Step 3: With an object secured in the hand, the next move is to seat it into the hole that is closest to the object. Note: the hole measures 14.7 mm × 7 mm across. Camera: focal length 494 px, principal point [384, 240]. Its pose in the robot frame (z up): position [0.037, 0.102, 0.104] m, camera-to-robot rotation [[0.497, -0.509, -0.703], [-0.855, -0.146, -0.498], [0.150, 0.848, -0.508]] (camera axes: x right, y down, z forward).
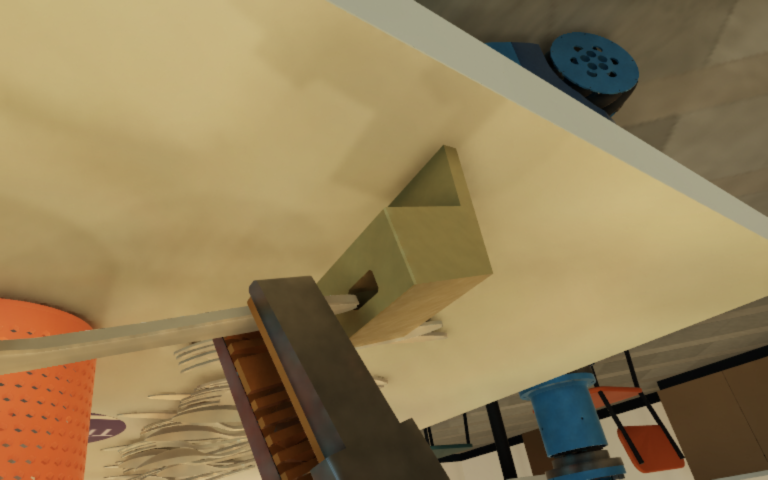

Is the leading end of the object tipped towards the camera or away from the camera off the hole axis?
away

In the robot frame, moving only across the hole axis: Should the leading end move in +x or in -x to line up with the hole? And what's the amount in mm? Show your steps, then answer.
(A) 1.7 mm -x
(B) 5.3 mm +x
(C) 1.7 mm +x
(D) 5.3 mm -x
Move down in the image ≈ -2.8 mm, along [-0.36, -0.21, 0.91]
Move away from the camera ≈ -0.7 mm, along [-0.93, 0.08, -0.35]
x: -2.8 × -0.36 + -0.7 × -0.93 = 1.7 mm
Final answer: C

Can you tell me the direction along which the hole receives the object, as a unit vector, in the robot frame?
[0.00, -0.97, -0.23]

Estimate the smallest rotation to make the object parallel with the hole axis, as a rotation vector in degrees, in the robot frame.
[-4, -2, 11]

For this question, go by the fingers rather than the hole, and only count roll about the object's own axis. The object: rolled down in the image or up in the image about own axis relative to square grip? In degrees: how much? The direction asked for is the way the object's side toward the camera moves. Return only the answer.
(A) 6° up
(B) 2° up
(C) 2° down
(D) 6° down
D

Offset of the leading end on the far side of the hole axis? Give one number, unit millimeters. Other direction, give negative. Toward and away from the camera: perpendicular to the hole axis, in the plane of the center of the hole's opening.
+0.7

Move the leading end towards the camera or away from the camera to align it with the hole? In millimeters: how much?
towards, 0.7 mm
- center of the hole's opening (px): [362, 291]
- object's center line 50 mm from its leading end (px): [185, 329]
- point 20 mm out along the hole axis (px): [299, 299]
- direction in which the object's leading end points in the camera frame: [0.66, -0.02, 0.75]
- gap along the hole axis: 2.2 mm
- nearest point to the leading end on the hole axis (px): [356, 291]
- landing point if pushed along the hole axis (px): [362, 301]
